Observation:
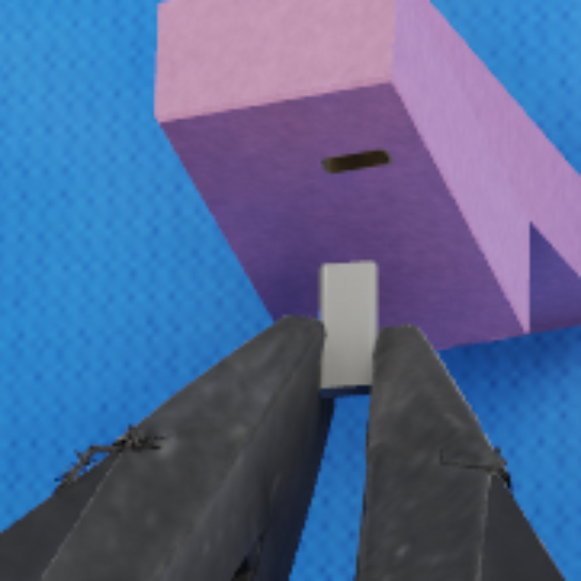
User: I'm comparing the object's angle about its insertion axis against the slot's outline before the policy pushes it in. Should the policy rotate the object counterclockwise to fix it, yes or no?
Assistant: Yes.
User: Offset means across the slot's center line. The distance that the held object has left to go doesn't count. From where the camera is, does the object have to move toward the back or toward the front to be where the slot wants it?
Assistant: front
